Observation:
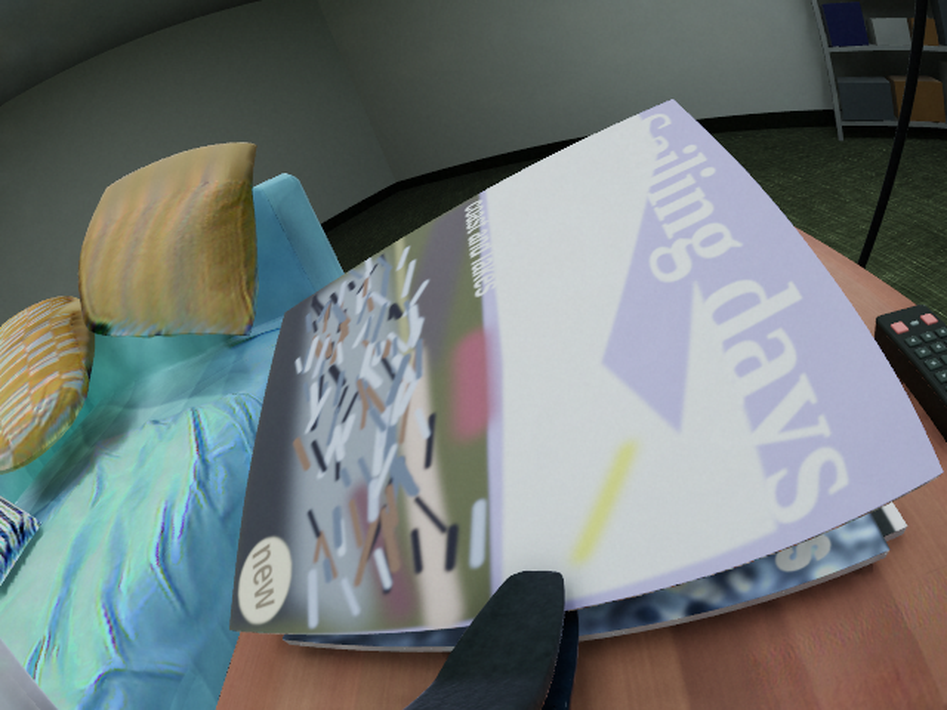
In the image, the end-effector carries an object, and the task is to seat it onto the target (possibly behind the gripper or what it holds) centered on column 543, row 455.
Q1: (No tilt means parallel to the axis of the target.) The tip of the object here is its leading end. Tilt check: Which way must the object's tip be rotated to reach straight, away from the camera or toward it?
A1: The tip must be rotated 18° toward the camera.
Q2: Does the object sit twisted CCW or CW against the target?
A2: It sits twisted 2° CW.
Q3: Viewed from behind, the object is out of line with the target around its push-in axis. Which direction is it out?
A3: Clockwise
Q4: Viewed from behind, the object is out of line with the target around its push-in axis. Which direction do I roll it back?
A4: Counterclockwise
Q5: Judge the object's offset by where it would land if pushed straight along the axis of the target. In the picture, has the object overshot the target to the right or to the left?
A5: It has overshot to the left.
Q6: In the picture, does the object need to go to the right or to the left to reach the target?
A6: It needs to go to the right.
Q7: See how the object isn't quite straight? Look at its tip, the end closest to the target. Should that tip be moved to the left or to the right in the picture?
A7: Left
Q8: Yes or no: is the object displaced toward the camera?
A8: Yes
